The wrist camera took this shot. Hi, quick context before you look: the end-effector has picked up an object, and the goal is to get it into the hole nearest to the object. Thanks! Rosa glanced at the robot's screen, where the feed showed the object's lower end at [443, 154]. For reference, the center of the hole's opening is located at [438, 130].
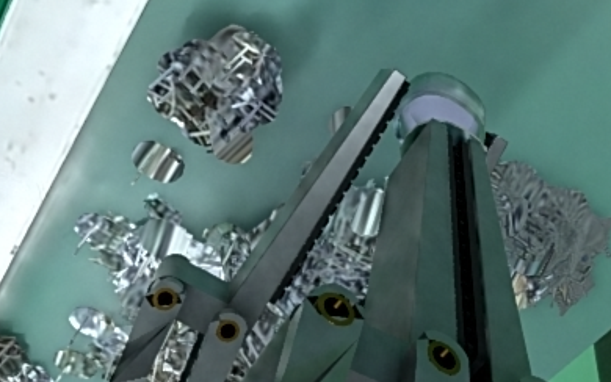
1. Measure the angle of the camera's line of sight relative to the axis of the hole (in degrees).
31
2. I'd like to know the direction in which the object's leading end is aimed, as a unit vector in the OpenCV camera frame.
[-0.02, -0.50, 0.87]
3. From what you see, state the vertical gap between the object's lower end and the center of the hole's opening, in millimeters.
13
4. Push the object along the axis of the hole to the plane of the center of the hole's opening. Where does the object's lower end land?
[446, 131]
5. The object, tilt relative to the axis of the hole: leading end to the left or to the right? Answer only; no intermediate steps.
Left
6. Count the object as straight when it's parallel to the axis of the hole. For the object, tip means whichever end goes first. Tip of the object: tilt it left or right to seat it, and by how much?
Right by 4°
